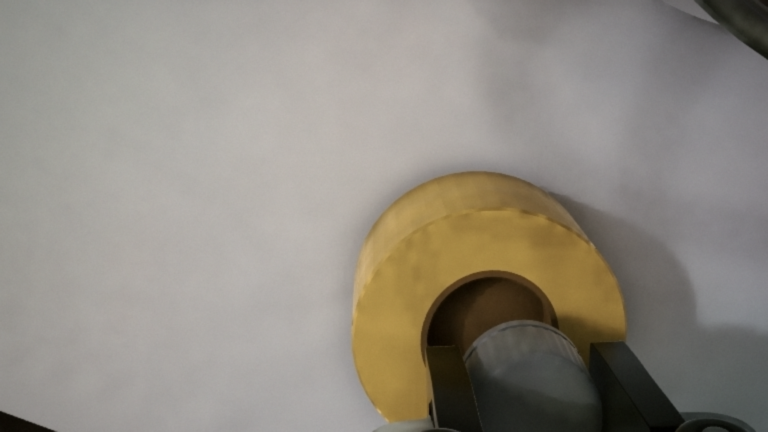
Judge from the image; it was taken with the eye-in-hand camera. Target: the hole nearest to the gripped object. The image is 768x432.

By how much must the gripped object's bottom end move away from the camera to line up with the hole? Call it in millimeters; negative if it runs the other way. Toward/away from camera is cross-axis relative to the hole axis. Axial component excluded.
-4.4

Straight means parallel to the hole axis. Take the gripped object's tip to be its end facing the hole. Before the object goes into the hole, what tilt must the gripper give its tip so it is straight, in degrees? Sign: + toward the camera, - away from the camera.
+3.7°

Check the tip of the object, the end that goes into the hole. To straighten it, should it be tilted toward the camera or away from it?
Toward the camera
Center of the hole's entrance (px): x=489, y=340
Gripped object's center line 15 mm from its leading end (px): x=533, y=420
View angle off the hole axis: 27.2 deg
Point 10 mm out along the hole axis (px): x=496, y=360
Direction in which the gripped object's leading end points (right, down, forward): [0.00, -0.24, 0.97]

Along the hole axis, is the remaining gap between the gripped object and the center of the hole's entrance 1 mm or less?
No
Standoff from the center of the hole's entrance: 15.2 mm
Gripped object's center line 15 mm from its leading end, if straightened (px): x=533, y=425
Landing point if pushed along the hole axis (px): x=508, y=352
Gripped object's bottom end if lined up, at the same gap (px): x=499, y=372
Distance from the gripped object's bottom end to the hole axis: 5.4 mm
